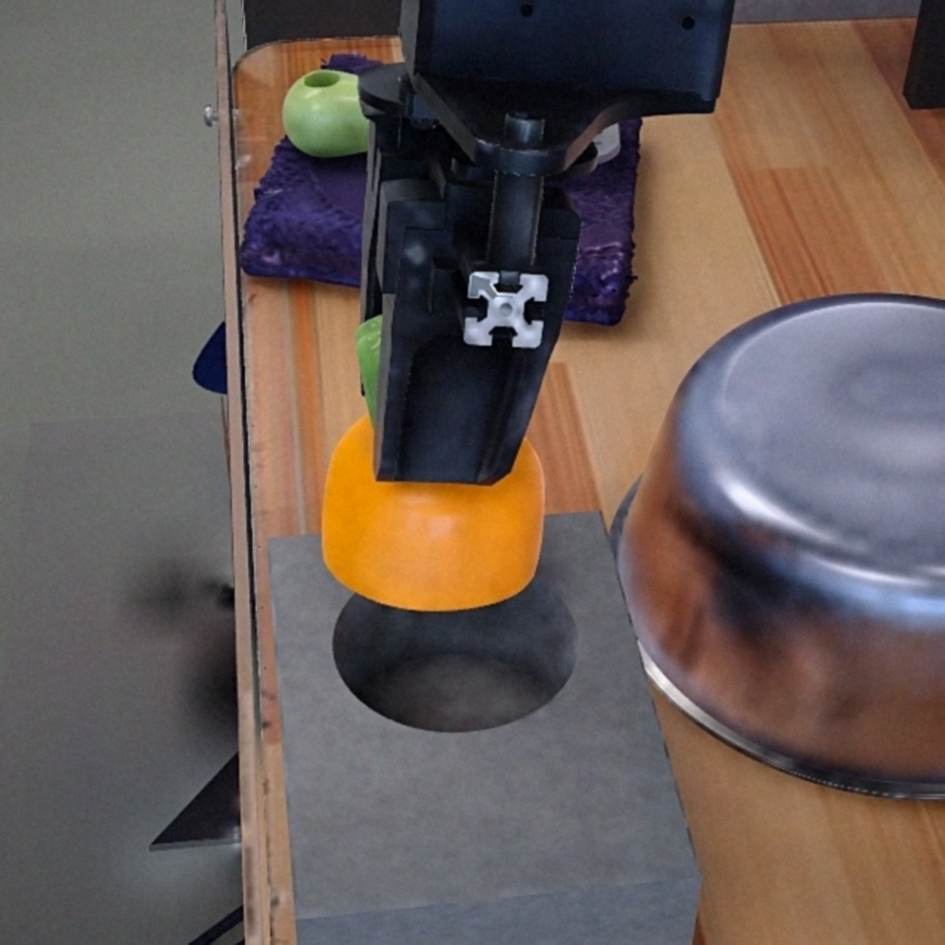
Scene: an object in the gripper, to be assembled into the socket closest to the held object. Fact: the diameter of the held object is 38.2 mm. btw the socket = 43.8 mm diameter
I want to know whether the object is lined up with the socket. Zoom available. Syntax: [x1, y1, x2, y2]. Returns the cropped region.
[90, 380, 630, 920]
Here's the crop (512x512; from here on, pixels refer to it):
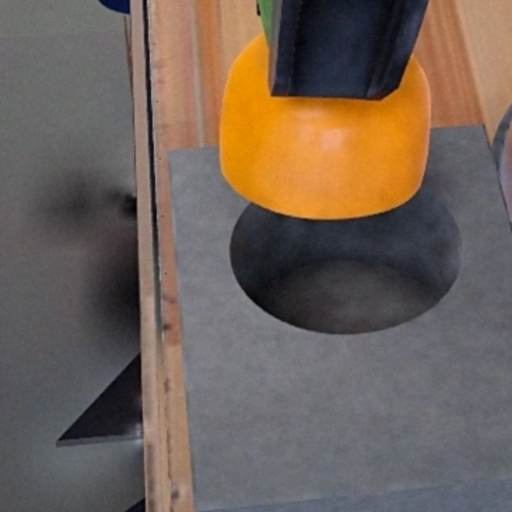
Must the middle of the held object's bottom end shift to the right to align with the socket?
Yes
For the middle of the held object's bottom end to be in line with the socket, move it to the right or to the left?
Right
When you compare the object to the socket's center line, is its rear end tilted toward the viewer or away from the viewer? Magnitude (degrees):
16° away
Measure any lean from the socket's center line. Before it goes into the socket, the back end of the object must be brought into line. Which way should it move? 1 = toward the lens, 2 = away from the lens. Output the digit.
1
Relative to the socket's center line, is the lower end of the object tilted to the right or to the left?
Left
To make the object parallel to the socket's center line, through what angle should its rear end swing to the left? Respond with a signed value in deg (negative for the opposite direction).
5
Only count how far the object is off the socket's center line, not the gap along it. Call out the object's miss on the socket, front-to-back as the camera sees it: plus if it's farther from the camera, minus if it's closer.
+5 mm
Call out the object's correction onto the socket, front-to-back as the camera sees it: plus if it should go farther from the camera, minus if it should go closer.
-5 mm
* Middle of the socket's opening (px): [346, 247]
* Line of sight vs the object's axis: 62°
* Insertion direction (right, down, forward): [-0.01, 0.75, 0.66]
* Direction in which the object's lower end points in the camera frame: [-0.09, 0.90, 0.43]
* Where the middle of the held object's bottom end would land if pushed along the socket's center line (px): [321, 226]
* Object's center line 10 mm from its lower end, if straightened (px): [321, 132]
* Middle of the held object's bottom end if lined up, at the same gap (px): [346, 192]
